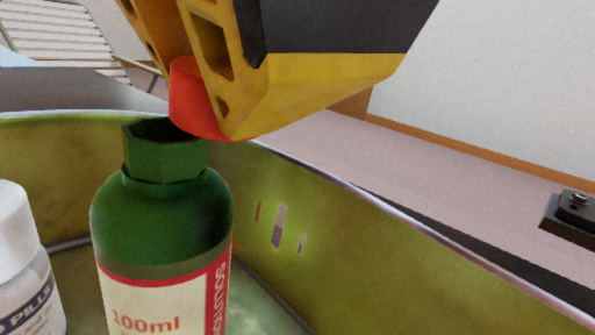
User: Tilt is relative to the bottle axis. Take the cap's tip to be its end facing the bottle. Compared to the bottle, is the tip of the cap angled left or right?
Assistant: Left.
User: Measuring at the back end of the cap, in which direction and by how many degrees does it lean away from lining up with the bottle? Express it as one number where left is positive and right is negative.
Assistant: -4°
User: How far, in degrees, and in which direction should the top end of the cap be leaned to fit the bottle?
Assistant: 4° to the left
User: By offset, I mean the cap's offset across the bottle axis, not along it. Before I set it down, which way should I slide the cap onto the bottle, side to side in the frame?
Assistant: Left
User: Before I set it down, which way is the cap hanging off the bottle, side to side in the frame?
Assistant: Right
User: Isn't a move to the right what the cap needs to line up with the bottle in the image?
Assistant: No
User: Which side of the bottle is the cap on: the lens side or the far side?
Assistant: the far side
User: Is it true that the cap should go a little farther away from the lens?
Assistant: No
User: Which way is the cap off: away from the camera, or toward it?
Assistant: away
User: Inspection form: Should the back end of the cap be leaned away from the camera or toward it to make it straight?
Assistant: The back end should be leaned 6° away from the camera.
